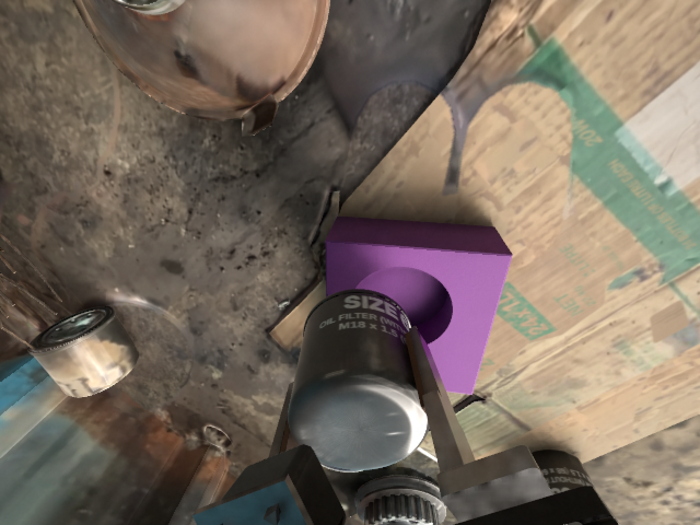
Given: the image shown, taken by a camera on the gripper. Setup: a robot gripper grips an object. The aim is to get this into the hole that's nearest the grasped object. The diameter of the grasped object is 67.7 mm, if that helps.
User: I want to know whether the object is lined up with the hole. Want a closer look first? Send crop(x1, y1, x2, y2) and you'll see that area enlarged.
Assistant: crop(230, 220, 510, 500)
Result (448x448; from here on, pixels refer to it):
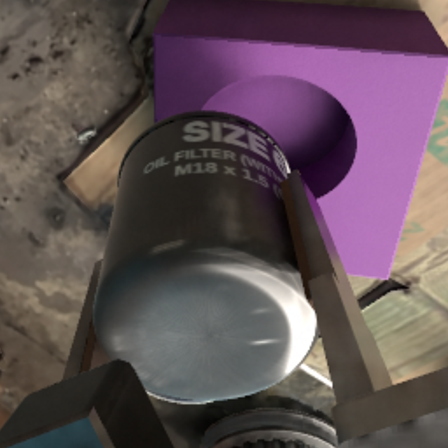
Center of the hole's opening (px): (272, 146)
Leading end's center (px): (204, 181)
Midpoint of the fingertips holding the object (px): (203, 236)
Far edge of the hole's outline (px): (264, 206)
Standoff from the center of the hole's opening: 24.2 mm
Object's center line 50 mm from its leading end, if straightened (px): (185, 287)
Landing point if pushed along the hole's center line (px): (211, 145)

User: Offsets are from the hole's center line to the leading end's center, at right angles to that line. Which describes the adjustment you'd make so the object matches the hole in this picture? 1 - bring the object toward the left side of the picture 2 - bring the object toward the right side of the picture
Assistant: 2

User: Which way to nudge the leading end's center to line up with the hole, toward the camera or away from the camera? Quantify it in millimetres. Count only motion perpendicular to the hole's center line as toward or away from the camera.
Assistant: Toward, 3.3 mm

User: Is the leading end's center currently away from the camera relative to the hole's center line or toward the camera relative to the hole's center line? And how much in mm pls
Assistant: Away, 3.3 mm

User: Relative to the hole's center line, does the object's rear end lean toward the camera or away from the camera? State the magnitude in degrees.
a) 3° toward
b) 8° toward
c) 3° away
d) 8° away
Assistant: a

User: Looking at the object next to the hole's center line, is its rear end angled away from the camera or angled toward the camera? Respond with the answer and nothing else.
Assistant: Toward

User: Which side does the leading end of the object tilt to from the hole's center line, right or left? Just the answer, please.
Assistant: Left
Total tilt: 8°
